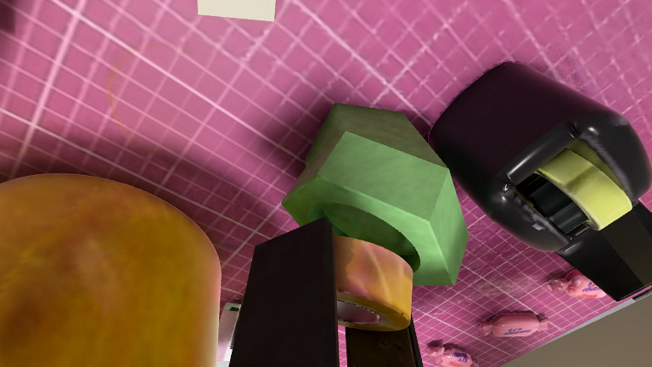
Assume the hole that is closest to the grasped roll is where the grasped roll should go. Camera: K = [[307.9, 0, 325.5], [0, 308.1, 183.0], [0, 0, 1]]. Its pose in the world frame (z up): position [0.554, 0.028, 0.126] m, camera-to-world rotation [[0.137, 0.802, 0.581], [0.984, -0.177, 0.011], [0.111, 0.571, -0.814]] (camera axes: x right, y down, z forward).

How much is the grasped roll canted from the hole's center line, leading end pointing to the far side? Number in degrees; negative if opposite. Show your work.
If it were straight, the grasped roll would be seen about 71° from end-on
It's seen about 70° from end-on
Its tail end leans 71 - 70 = 1° to the near side, so its leading end points to the far side
Answer: 1

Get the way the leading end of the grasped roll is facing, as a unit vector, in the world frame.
[-0.29, 0.36, -0.89]

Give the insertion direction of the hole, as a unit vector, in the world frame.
[-0.23, 0.59, -0.77]

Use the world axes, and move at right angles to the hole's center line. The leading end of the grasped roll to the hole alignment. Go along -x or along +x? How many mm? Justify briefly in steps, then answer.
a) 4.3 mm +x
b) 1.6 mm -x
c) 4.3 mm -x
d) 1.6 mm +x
Move right ≈ 0.6 mm, along [0.37, 0.79, 0.49]
Move to the far side ≈ 4.5 mm, along [0.90, -0.17, -0.40]
x: 0.6 × 0.37 + 4.5 × 0.9 = 4.3 mm
Answer: a

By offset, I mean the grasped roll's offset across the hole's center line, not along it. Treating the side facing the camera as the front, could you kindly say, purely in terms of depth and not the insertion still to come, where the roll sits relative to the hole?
In front of it

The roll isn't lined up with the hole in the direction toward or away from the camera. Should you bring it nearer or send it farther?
Farther

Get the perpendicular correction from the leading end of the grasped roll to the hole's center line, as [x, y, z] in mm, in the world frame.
[4.3, -0.3, -1.5]

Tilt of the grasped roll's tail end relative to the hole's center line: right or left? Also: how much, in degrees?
Right, 15°

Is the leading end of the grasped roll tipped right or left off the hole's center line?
Left
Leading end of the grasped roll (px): [346, 264]
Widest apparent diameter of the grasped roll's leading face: 130 px
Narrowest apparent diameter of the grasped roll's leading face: 47 px
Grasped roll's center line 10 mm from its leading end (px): [341, 292]
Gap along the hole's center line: 12.2 mm
